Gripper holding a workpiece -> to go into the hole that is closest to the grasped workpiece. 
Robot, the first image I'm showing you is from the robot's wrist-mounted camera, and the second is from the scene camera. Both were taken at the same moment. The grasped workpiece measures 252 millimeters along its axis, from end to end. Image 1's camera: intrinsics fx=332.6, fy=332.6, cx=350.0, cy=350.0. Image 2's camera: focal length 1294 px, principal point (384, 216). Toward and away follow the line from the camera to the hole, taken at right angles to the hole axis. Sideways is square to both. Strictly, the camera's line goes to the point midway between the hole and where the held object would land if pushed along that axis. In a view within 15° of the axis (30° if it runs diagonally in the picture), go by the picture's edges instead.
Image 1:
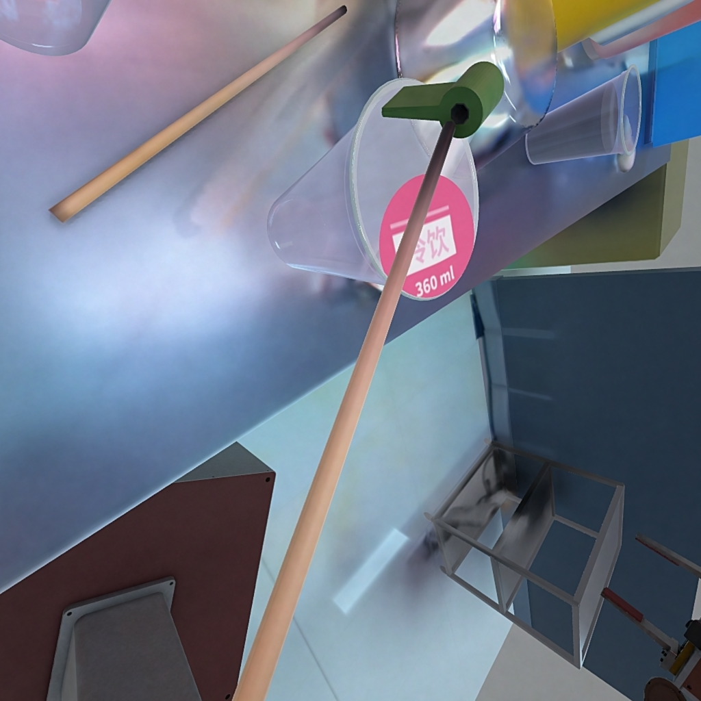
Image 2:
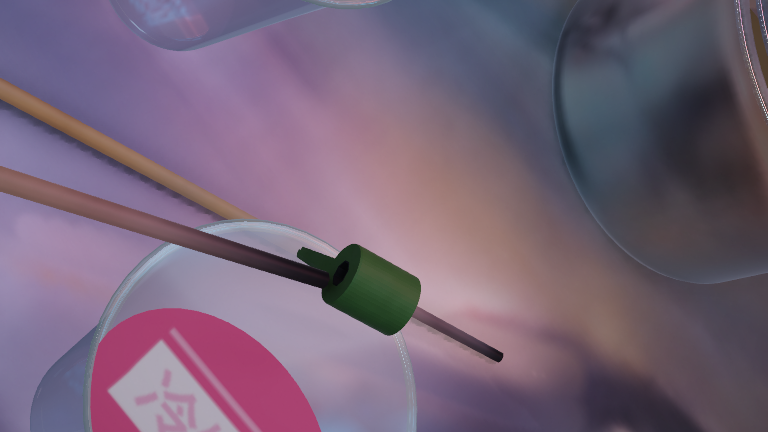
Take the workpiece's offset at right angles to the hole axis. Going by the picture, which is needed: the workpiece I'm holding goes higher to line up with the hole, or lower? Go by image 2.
higher
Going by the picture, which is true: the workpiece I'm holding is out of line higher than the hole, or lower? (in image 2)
lower
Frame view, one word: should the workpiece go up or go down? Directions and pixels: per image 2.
up
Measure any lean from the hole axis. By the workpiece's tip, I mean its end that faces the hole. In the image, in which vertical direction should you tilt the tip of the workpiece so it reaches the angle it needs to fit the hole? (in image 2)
Down
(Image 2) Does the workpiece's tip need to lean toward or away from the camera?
It needs to lean toward the camera.
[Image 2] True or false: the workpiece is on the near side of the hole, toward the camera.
False
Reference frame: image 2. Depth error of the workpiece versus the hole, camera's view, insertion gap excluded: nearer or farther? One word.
farther
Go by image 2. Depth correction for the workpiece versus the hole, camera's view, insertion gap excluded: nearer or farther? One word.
nearer
